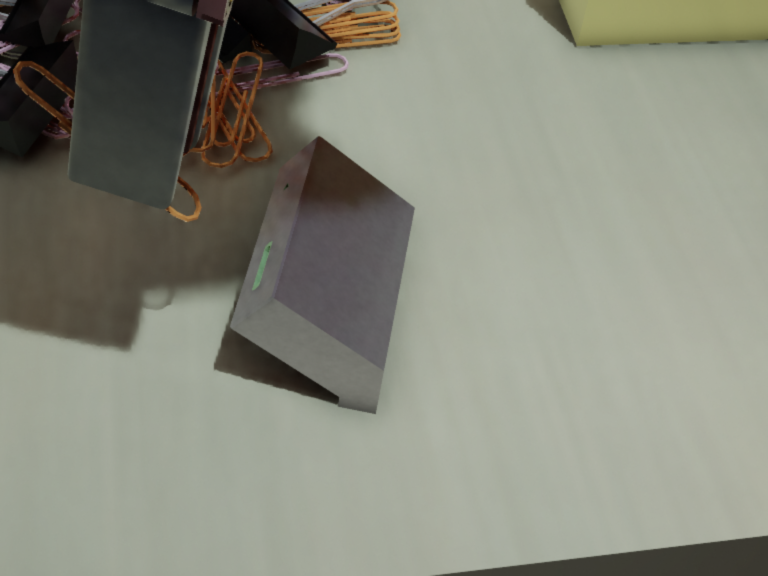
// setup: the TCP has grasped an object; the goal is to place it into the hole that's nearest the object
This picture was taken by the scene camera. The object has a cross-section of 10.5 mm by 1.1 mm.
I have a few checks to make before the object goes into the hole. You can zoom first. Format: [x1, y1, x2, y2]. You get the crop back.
[160, 140, 340, 320]
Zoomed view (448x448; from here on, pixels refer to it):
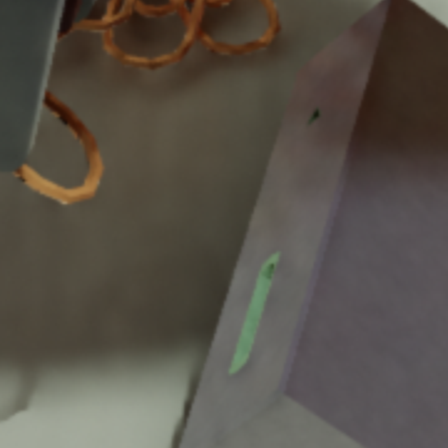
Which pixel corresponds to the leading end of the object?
(97, 185)
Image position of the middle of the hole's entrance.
(254, 312)
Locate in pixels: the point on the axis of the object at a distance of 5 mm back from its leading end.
(52, 149)
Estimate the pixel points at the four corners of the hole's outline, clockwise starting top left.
(261, 271), (276, 259), (247, 355), (232, 366)
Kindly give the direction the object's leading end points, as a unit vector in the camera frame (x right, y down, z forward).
[0.69, 0.58, 0.43]
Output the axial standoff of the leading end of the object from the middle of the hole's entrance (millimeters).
18.3
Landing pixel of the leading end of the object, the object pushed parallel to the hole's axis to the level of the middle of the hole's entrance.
(266, 299)
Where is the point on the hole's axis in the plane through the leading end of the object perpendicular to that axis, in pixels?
(86, 198)
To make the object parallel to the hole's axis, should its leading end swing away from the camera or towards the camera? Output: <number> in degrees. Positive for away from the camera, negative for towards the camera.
-1.2
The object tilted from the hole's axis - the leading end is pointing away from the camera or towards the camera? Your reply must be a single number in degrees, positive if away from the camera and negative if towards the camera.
1.2
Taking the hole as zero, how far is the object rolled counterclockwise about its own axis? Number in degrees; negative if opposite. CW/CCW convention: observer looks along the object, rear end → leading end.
3.8
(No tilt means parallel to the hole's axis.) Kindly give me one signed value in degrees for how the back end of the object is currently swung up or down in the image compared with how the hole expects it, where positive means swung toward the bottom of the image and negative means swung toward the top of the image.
-4.2°
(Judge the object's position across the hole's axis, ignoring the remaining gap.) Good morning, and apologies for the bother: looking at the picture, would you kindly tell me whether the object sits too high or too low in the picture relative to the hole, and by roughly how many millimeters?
Too high, by 1.5 mm
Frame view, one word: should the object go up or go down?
down
